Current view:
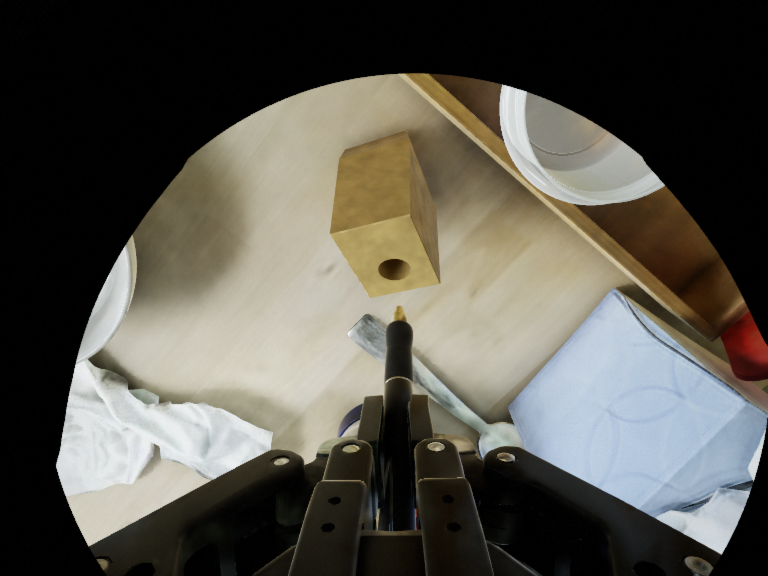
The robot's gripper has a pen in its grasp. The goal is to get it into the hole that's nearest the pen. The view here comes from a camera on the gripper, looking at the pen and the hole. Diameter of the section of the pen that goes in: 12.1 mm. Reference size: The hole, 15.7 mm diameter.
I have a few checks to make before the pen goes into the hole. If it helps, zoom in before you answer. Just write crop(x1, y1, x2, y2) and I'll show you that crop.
crop(310, 220, 530, 440)
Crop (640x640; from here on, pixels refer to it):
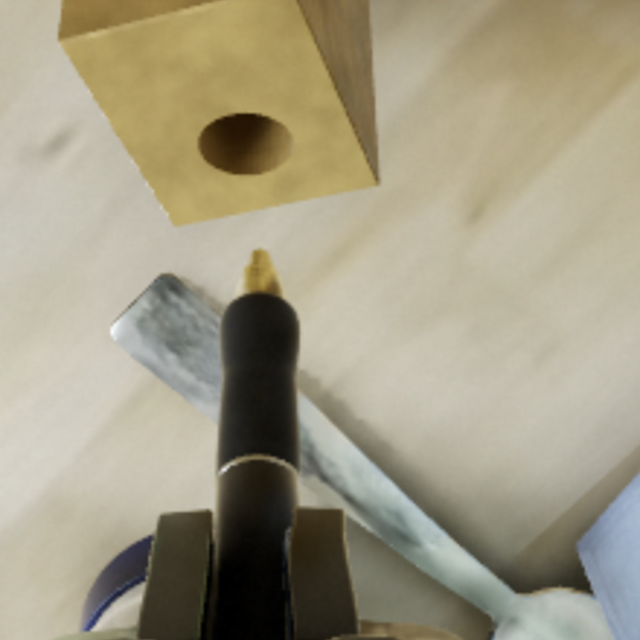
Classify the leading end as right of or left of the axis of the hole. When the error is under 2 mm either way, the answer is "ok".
Right
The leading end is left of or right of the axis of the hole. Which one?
Right
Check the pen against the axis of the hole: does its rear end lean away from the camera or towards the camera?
Towards
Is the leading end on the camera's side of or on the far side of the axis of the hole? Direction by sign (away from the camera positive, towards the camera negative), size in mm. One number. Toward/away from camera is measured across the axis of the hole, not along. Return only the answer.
2.2
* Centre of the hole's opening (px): (246, 145)
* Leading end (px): (260, 254)
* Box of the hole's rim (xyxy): [198, 113, 293, 175]
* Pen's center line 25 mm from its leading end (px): (259, 368)
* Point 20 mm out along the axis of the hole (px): (244, 242)
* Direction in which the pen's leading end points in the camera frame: [0.03, -0.63, 0.78]
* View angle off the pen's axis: 41 deg
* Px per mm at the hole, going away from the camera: 4.0
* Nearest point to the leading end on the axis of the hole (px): (244, 246)
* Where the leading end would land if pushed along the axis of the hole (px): (260, 153)
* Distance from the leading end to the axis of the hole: 3.3 mm
